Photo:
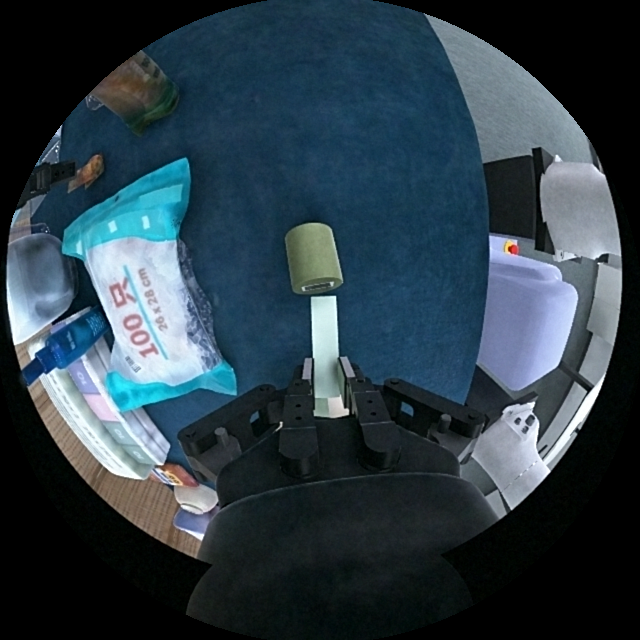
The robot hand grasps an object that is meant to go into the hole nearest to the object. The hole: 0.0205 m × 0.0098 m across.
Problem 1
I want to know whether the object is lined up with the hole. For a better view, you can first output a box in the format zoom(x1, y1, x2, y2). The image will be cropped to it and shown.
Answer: zoom(260, 260, 390, 390)
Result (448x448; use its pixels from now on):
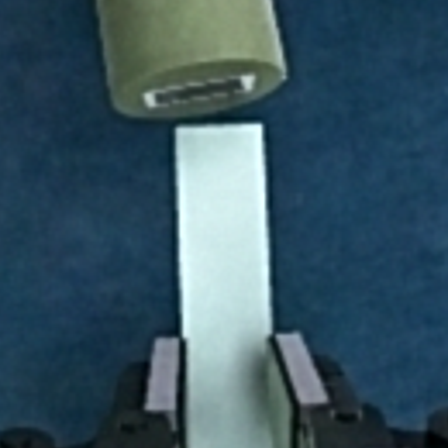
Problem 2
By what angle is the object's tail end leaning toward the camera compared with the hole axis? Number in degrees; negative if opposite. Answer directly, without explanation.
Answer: 0
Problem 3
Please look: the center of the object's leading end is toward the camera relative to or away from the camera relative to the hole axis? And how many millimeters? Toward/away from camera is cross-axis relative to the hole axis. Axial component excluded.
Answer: Unclear from this view: somewhere between 0.0 mm and 11.0 mm away. A closer look or another angle would help.
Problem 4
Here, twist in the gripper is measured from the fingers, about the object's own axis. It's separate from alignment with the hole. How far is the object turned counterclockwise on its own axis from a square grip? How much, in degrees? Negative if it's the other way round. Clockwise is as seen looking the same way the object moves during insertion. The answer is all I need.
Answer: -1
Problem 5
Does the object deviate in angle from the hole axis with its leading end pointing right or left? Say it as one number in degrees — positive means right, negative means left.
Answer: 8
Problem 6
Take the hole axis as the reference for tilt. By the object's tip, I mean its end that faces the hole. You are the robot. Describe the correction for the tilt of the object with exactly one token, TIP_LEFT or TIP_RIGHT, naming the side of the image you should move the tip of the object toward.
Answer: TIP_LEFT
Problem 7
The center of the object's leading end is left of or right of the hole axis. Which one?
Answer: right
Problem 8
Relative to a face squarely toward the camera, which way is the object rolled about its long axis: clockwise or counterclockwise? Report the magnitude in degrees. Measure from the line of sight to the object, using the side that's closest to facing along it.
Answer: clockwise, 3 deg
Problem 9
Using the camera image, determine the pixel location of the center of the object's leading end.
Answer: [218, 130]
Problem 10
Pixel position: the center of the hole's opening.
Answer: [199, 91]
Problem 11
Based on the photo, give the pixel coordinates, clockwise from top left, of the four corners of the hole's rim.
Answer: [152, 92], [245, 76], [244, 90], [156, 105]
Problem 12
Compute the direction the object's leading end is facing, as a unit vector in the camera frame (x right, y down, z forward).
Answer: [-0.04, -0.99, 0.14]
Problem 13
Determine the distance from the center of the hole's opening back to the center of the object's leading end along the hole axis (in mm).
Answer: 8.6 mm
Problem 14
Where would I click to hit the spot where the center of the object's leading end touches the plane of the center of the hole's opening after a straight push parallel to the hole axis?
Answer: [211, 94]
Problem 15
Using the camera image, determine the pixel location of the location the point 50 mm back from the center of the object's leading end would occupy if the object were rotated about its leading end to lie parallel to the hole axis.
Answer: [258, 351]
